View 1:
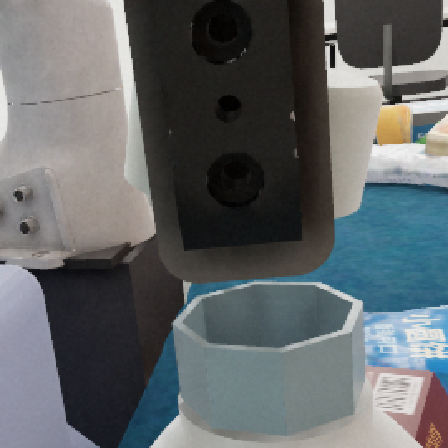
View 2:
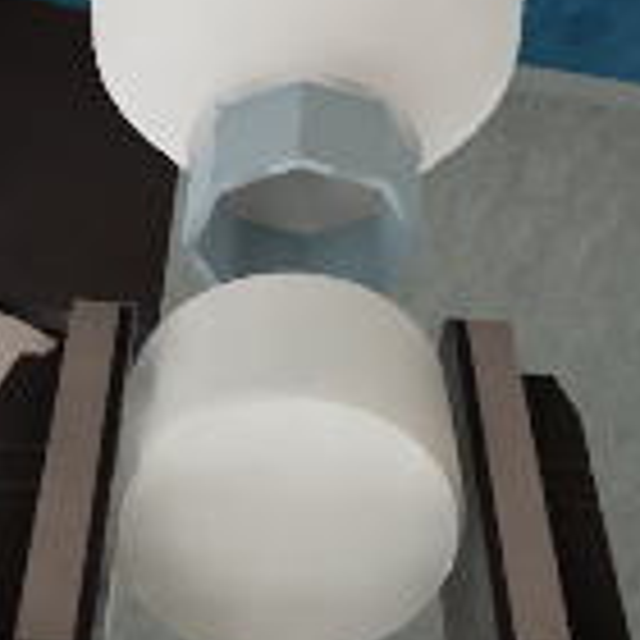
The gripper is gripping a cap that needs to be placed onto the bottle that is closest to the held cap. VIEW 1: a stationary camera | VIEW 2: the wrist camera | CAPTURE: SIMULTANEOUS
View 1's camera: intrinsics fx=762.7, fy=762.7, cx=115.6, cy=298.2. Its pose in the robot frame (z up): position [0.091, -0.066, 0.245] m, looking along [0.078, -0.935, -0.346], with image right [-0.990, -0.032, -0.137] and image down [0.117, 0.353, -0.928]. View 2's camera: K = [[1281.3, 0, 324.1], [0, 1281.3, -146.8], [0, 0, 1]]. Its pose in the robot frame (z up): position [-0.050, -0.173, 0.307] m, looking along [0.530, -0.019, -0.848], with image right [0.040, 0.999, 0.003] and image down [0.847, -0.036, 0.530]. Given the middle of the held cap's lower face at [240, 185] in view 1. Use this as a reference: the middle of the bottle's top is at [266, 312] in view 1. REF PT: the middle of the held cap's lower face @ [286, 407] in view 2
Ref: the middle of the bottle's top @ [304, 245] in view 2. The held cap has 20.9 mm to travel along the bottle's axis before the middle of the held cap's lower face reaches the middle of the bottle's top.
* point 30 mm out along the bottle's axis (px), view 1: [252, 125]
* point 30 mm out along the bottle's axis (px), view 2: [301, 470]
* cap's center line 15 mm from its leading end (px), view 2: [288, 515]
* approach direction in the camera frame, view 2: [0.00, -0.53, 0.85]
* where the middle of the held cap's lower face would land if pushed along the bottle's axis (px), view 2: [290, 258]
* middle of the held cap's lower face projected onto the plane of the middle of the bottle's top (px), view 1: [250, 310]

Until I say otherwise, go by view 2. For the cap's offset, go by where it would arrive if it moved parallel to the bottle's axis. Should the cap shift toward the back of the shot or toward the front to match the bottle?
Toward the front

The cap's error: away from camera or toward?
Away from the camera.

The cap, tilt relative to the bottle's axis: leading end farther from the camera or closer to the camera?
farther

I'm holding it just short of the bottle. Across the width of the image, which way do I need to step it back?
To the right.
